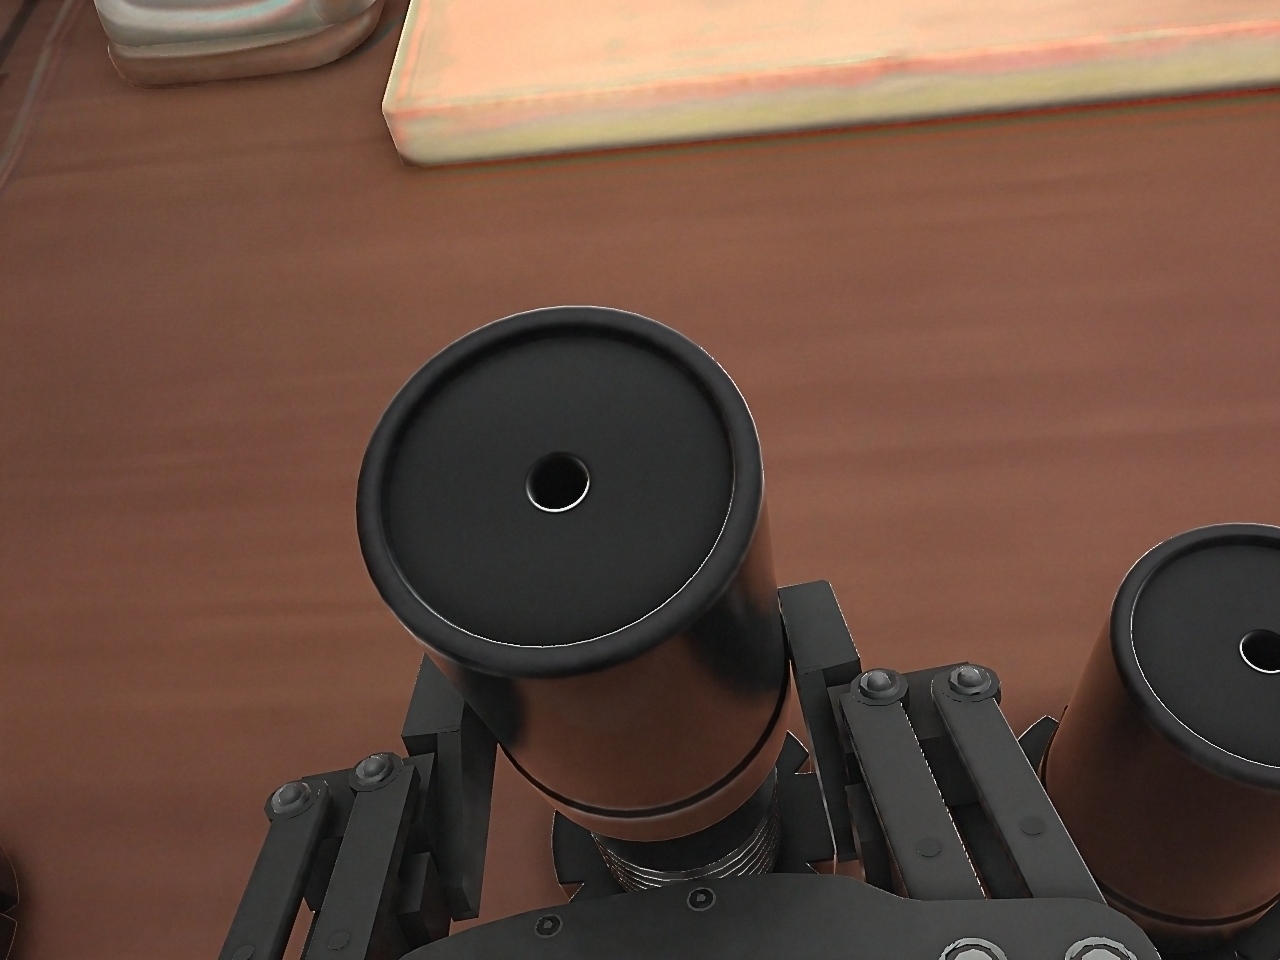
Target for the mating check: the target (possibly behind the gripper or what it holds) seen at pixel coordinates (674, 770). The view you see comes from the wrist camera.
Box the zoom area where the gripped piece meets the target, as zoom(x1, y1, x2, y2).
zoom(170, 120, 960, 910)
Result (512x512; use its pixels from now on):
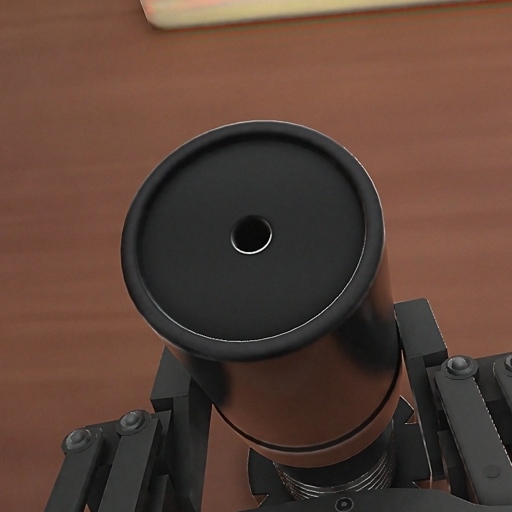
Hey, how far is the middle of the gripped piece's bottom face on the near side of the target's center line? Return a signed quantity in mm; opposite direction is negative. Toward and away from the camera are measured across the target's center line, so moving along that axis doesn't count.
0.7
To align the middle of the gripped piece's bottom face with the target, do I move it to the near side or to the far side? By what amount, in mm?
far side, 0.7 mm
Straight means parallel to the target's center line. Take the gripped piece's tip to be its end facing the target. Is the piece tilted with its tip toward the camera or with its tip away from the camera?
It's tilted 8° with its tip away from the camera.
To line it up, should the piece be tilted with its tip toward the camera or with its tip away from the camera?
Tilt it 8° with its tip toward the camera.
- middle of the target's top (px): (326, 421)
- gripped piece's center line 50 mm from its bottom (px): (275, 292)
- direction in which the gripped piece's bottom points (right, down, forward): [0.13, 0.45, 0.88]
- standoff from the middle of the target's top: 31.9 mm
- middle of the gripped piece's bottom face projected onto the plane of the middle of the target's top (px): (325, 424)
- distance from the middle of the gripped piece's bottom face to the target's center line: 0.8 mm
